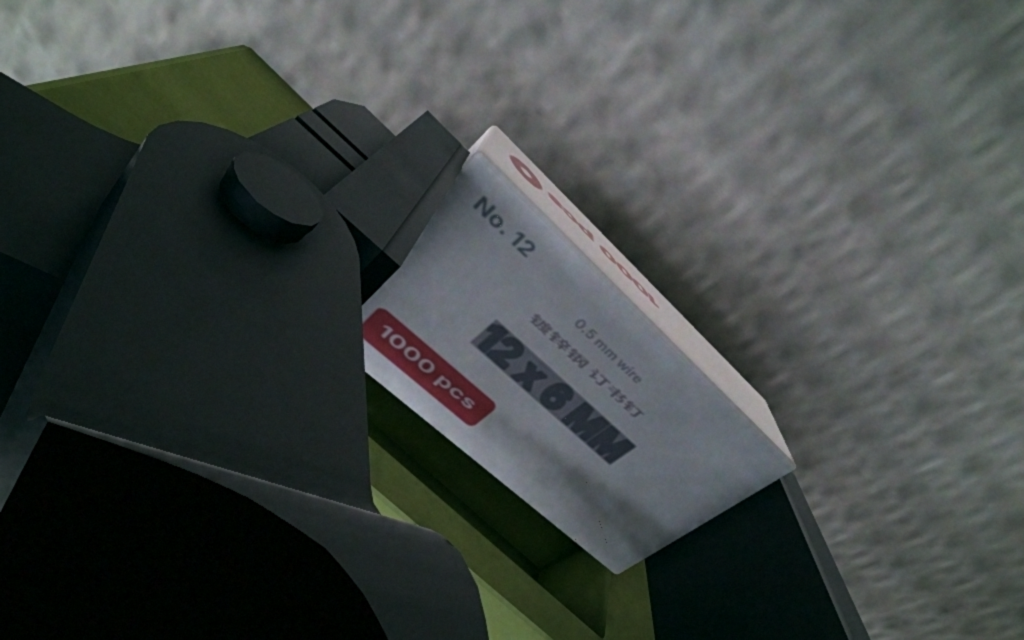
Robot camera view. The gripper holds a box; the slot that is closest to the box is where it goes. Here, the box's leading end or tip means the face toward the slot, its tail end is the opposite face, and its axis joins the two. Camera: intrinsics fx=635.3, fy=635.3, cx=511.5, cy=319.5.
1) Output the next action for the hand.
Tilt the box's tail end 3° down in the image and 6° towards the camera, pivoting on its leading end. Twist it 4° clockwise, as seen from its tail end. Then guide it straight in.
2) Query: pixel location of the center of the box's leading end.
[483, 428]
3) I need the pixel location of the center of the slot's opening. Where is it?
[469, 453]
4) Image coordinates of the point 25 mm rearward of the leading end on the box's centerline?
[618, 321]
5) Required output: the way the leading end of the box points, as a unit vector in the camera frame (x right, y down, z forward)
[-0.70, 0.61, 0.38]
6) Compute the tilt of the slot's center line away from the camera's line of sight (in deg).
51°
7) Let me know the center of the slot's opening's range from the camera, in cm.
9.3 cm
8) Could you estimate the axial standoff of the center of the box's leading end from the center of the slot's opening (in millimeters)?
3.9 mm
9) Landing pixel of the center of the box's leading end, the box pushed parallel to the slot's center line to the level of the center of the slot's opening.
[465, 441]
